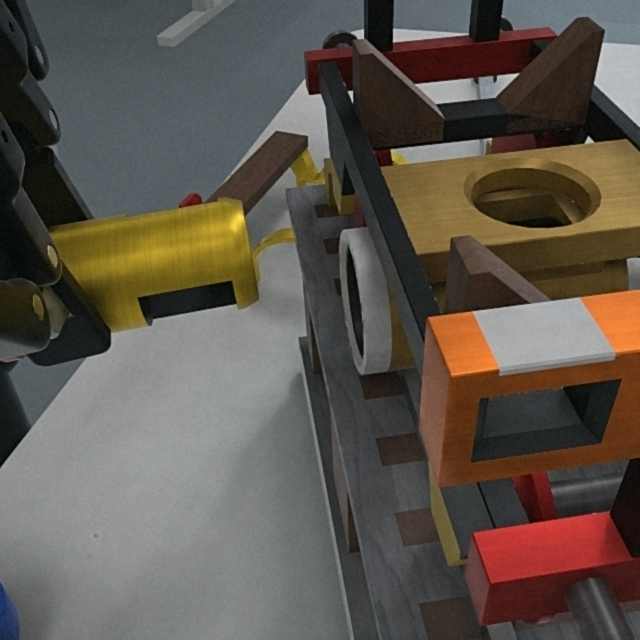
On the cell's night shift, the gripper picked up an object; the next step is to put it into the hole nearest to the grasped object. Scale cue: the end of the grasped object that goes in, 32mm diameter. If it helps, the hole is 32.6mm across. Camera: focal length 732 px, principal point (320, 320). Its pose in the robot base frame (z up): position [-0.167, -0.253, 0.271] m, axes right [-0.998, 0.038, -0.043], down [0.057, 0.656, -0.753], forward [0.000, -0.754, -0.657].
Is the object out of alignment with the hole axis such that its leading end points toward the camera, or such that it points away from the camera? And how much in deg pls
away, 1°
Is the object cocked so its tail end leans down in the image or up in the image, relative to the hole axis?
down
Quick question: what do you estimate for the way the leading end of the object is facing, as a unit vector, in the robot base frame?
[-0.99, -0.15, 0.04]
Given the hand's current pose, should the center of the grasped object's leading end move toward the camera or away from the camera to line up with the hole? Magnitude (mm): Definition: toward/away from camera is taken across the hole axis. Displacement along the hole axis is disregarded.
Can't tell exactly from this view: probably between 7.0 mm toward and 3.0 mm away. I'd look again from closer, or from another side.
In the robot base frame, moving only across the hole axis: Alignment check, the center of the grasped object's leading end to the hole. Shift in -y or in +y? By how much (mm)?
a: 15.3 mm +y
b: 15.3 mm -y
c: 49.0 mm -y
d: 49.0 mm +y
a
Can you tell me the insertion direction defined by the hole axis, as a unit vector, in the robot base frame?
[-0.99, -0.11, 0.02]
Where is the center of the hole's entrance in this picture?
(352, 301)
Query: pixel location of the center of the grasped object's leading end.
(250, 250)
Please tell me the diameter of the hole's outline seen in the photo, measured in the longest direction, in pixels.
124 px
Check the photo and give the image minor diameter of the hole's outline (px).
15 px
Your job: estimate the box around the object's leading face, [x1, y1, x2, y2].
[240, 198, 260, 301]
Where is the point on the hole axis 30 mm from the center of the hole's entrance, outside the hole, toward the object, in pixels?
(246, 316)
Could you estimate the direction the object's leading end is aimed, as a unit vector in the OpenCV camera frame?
[0.98, -0.18, 0.09]
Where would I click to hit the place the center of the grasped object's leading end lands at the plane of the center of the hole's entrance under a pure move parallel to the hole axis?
(341, 238)
